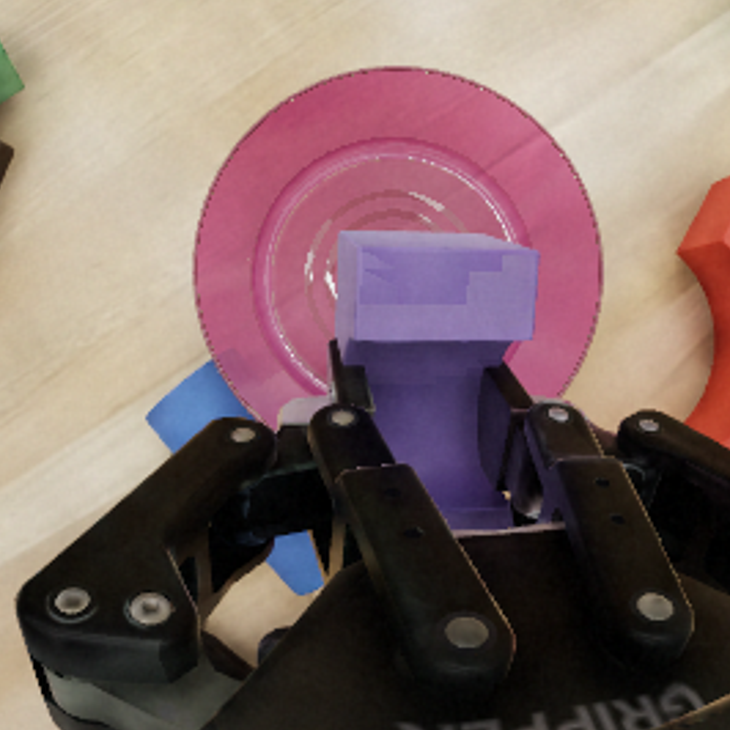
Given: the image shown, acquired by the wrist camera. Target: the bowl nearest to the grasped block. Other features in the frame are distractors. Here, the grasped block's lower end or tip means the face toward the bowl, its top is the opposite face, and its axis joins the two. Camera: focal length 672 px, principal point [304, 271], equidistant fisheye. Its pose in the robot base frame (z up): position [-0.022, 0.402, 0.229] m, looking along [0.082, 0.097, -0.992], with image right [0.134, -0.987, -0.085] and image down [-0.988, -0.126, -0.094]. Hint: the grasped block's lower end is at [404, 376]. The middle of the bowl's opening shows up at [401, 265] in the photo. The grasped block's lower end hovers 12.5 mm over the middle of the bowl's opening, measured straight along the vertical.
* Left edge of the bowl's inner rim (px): [195, 266]
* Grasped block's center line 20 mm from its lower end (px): [421, 401]
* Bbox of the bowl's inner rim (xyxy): [196, 69, 599, 472]
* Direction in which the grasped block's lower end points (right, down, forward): [-0.05, -0.14, 0.99]
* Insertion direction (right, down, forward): [0.09, 0.09, 0.99]
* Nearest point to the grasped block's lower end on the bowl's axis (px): [404, 260]
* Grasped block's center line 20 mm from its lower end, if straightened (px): [410, 382]
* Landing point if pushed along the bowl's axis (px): [401, 374]

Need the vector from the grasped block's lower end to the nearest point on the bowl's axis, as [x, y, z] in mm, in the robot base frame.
[30.0, 4.0, 0.0]

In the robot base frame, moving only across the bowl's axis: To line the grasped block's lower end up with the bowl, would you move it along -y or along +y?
+y

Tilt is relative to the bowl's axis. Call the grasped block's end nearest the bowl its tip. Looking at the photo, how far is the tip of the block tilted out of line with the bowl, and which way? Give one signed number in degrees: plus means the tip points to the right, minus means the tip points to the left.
-8°

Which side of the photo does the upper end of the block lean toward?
The right.

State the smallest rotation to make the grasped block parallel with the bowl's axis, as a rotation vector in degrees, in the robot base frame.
[-9, 12, 0]

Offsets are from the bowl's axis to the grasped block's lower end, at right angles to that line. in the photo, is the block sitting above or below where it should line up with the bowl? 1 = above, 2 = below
2

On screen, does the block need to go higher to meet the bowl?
Yes

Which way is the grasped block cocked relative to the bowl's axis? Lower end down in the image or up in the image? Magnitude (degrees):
13° up

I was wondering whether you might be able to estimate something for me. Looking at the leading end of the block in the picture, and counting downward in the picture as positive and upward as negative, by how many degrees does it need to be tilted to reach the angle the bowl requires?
+13°

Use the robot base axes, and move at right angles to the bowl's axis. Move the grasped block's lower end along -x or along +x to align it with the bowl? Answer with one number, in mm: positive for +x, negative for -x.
30.0
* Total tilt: 15°
